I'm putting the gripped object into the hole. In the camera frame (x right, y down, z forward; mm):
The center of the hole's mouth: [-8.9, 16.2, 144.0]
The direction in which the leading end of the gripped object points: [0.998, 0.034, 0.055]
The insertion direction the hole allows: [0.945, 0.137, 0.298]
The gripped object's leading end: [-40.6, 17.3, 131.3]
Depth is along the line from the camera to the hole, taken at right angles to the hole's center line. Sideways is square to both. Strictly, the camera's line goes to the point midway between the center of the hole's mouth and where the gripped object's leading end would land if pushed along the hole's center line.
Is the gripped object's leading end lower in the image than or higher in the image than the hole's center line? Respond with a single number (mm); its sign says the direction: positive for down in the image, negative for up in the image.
6.0

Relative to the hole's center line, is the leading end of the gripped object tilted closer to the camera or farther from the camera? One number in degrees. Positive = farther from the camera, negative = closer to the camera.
-14.9

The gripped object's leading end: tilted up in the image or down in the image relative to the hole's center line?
Up

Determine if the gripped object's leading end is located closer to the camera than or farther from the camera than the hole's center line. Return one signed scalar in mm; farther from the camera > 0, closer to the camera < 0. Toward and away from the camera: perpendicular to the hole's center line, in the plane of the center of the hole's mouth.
-2.0
